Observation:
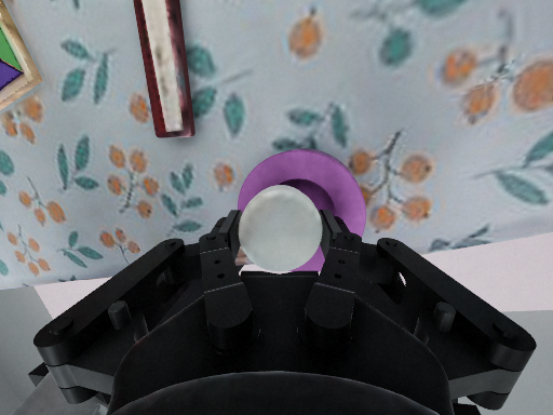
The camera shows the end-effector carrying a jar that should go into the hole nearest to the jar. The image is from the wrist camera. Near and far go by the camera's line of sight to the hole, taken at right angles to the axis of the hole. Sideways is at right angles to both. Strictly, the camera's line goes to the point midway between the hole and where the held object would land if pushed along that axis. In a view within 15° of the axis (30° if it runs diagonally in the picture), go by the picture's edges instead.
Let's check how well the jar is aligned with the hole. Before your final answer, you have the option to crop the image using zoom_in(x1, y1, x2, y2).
zoom_in(210, 90, 400, 280)
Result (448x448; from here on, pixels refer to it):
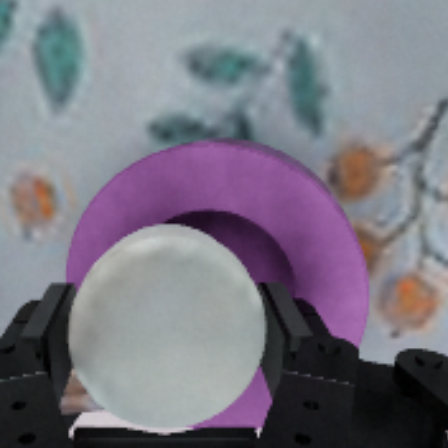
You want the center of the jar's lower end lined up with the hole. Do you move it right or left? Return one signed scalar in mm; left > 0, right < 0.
-11.0
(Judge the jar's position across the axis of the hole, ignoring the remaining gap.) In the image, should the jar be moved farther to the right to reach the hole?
Yes
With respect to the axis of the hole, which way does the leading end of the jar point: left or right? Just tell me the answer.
left
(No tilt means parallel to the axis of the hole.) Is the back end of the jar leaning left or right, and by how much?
Right, 11°
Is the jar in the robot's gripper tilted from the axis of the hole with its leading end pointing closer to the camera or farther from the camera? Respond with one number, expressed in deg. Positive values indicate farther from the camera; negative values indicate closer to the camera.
6
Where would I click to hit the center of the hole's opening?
(206, 299)
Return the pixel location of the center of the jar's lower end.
(165, 303)
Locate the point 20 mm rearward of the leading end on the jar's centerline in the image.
(165, 326)
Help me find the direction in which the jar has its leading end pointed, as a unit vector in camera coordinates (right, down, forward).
[0.03, -0.28, 0.96]
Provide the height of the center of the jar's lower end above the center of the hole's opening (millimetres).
6.9
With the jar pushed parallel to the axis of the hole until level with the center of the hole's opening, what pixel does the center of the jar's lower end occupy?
(170, 296)
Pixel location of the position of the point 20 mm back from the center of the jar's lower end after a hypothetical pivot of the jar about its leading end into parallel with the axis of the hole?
(150, 326)
